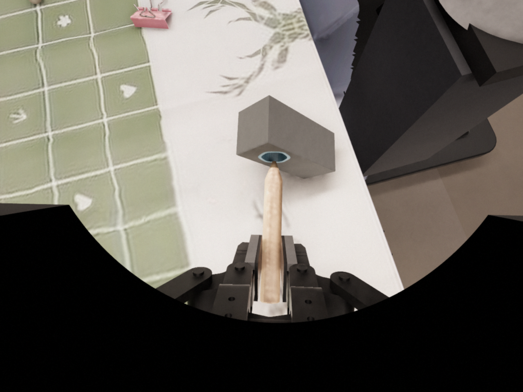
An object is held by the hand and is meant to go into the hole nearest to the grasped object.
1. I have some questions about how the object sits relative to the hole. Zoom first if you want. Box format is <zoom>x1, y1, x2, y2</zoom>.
<zoom>220, 120, 320, 220</zoom>
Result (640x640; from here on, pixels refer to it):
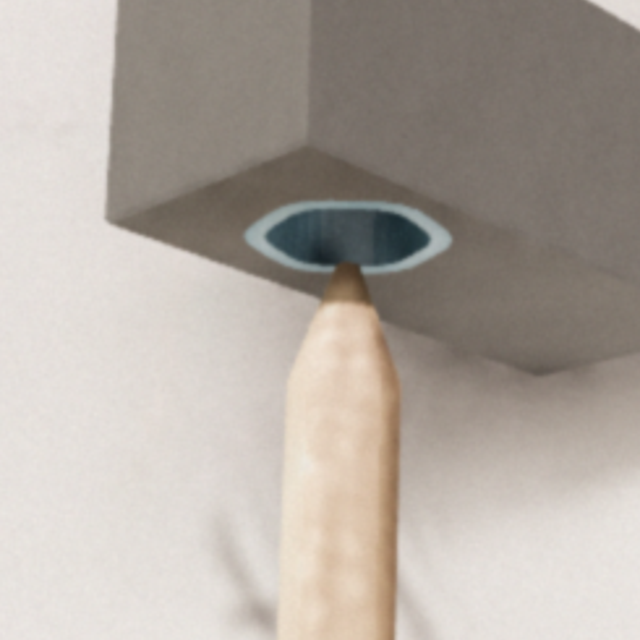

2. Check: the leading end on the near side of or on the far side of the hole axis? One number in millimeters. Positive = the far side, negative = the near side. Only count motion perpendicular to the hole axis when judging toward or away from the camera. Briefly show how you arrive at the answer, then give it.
Leading end at [347, 266], hole at [347, 238]
Gap along the axis ≈ 2.0 mm
Pushed straight in, it lands at [348, 248]
Its miss has a component of 9.7 px to the far side
Scale that way ≈ 3.43 px/mm
Offset = 9.7 / 3.43 = 2.8 mm
Answer: 2.8

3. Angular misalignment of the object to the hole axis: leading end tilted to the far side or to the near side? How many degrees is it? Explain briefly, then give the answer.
If it were straight, the object would be seen about 70° from end-on
It's seen about 70° from end-on
Its rear end leans 70 - 70 = 0°
Answer: 0 degrees

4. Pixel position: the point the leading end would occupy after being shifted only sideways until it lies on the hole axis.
[347, 256]
